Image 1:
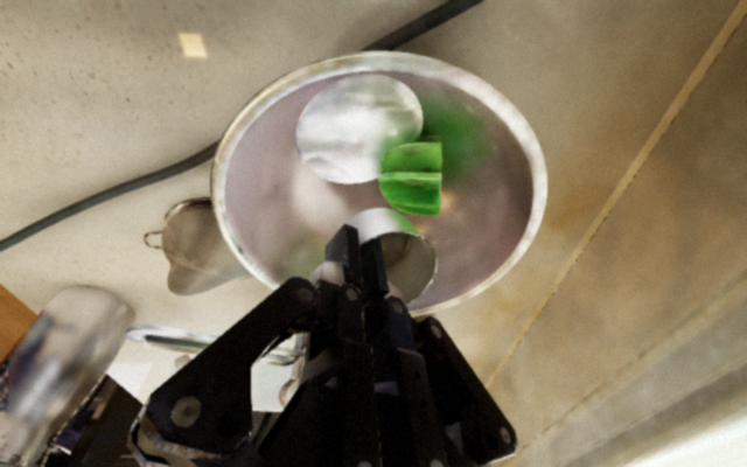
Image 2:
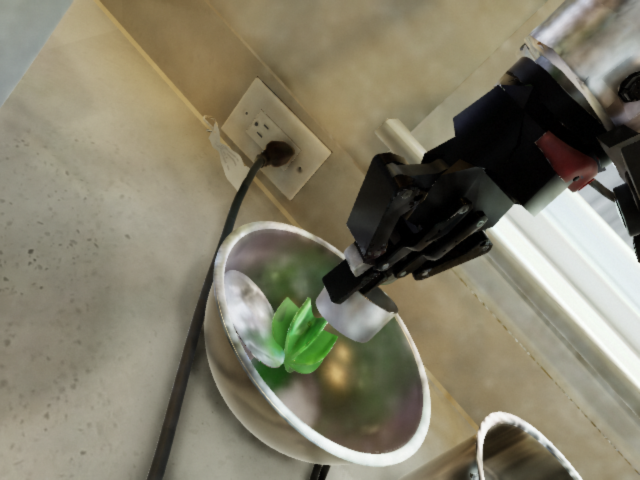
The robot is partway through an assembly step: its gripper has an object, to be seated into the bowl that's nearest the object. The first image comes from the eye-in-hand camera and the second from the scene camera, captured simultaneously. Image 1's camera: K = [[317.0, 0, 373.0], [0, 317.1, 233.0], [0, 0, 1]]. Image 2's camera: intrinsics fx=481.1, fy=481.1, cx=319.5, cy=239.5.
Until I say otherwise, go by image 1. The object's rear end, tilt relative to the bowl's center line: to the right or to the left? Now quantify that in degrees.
Right, 14 degrees
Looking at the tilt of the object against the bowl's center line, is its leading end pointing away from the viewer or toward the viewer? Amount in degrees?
Away, 10 degrees
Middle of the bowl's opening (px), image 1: (378, 231)
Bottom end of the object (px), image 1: (374, 241)
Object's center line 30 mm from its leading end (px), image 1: (389, 272)
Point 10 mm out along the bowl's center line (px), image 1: (378, 242)
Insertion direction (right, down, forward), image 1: [0.00, -0.67, 0.74]
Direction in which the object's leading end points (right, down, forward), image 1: [-0.25, -0.52, 0.82]
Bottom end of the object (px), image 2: (341, 321)
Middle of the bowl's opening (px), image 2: (334, 325)
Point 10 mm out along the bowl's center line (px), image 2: (343, 317)
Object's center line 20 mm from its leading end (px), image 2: (358, 299)
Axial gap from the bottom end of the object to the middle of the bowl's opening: 0.83 cm
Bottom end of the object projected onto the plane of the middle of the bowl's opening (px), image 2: (333, 327)
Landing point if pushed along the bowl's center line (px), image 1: (374, 232)
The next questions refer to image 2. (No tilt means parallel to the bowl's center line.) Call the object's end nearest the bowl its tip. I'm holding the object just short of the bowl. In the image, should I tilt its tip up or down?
Up
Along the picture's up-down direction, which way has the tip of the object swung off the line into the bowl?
Downward
